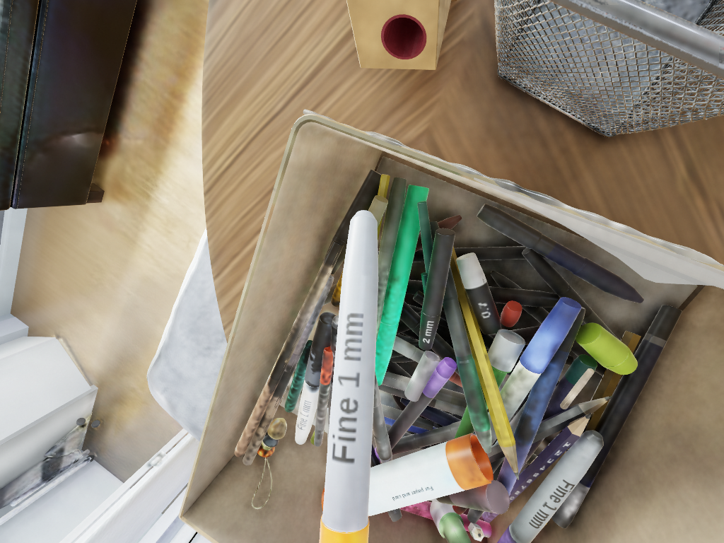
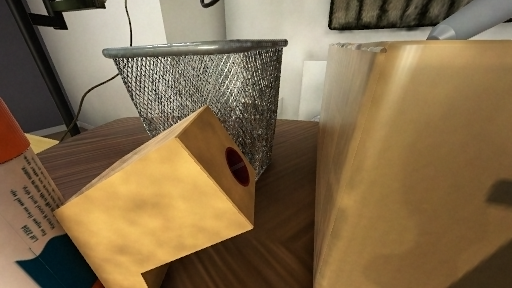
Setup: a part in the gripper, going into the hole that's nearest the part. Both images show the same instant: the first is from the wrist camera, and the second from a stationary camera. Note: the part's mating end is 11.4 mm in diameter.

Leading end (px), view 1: (364, 213)
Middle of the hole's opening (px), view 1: (403, 38)
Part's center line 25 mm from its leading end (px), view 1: (359, 289)
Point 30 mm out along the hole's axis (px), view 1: (387, 100)
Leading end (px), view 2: (432, 42)
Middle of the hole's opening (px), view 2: (238, 166)
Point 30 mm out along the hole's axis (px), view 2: (302, 133)
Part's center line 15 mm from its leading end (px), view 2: (476, 17)
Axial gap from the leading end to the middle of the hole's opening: 80 mm
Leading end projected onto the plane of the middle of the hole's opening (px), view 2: (231, 150)
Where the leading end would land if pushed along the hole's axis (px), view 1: (412, 22)
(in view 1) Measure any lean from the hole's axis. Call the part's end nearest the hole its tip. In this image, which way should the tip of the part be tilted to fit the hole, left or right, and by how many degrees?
Right, 10 degrees
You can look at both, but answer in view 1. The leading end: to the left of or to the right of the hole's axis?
Right
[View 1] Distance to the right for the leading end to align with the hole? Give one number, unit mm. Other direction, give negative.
-2
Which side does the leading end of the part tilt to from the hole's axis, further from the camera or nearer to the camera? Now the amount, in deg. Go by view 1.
1 deg further
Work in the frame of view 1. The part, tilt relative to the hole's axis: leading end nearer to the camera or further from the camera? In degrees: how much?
1 deg further
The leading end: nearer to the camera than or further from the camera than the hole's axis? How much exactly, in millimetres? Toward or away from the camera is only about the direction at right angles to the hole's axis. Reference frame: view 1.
7 mm nearer
